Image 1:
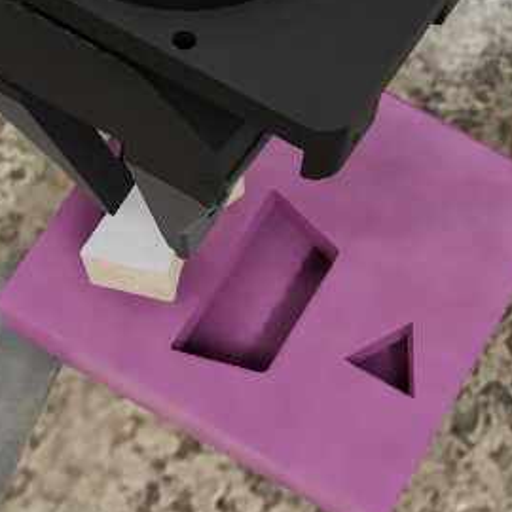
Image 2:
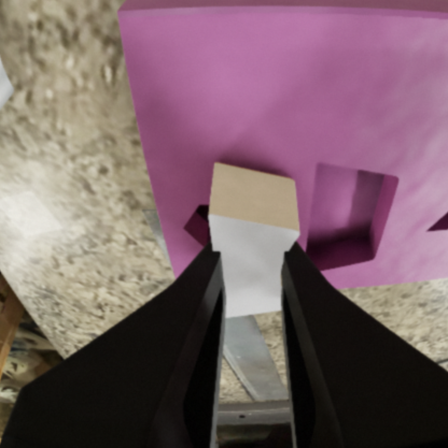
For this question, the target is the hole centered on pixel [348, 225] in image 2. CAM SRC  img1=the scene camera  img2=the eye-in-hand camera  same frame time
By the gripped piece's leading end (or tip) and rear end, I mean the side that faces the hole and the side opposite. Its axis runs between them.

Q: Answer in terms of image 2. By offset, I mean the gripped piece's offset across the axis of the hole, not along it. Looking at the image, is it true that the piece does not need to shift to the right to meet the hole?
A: No

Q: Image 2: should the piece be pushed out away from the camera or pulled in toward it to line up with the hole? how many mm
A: pushed out away from the camera, 6.8 mm

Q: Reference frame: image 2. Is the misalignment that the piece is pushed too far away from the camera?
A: No

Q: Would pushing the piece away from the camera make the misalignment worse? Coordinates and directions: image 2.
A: No
